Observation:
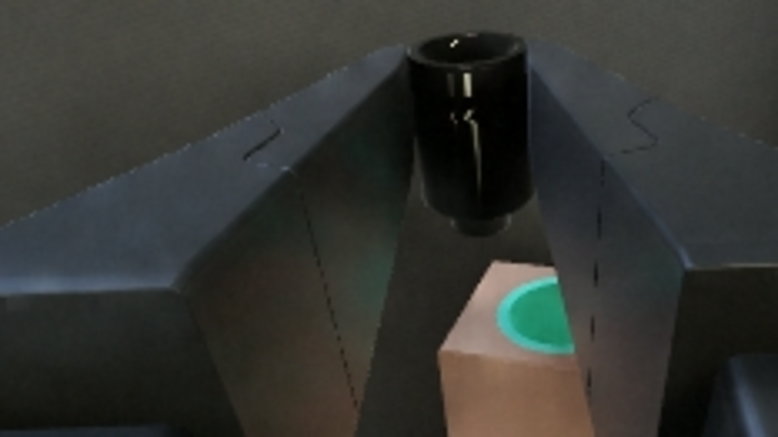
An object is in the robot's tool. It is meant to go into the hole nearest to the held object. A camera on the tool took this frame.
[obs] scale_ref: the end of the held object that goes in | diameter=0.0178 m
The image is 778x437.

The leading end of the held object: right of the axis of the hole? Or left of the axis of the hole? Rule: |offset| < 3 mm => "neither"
Left

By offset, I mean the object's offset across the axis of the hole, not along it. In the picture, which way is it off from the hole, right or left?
left

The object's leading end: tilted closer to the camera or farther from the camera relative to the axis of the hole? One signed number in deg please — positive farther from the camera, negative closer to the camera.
1
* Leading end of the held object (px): (481, 224)
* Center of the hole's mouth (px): (563, 312)
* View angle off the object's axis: 61°
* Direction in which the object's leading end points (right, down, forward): [0.06, 0.90, 0.42]
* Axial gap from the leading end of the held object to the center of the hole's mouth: 1.68 cm
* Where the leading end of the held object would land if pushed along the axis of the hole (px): (489, 312)
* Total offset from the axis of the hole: 1.25 cm
